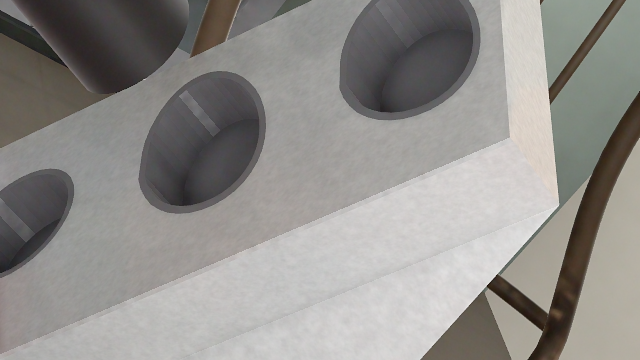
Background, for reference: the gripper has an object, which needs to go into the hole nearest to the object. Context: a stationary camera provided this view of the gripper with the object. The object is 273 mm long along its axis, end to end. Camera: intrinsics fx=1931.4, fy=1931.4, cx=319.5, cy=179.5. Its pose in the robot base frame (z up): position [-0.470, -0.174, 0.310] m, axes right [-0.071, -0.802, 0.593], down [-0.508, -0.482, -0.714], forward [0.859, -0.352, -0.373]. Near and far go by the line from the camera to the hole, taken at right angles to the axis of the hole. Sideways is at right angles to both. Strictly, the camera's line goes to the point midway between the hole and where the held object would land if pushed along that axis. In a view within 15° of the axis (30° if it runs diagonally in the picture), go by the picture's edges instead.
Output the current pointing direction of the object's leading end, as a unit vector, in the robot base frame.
[0.00, -0.94, -0.34]
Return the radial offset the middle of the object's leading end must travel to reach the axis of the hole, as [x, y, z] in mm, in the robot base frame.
[-10.3, -1.0, -1.0]
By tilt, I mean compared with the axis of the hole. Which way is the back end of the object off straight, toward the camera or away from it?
Away from the camera, by 7°.
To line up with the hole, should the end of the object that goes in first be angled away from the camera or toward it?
away
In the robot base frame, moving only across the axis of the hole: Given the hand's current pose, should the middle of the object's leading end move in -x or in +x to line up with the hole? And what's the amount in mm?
-x, 10 mm
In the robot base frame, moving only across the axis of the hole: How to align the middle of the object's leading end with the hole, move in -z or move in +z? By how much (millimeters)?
-z, 1 mm
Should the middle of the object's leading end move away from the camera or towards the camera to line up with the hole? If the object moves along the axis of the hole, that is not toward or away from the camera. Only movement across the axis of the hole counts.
Towards
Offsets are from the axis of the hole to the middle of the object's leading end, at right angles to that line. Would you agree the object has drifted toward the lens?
No
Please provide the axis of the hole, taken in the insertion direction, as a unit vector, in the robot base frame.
[0.13, -0.93, -0.36]
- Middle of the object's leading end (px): (138, 39)
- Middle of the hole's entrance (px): (202, 139)
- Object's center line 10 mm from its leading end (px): (111, 7)
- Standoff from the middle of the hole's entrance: 26 mm
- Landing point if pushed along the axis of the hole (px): (200, 112)
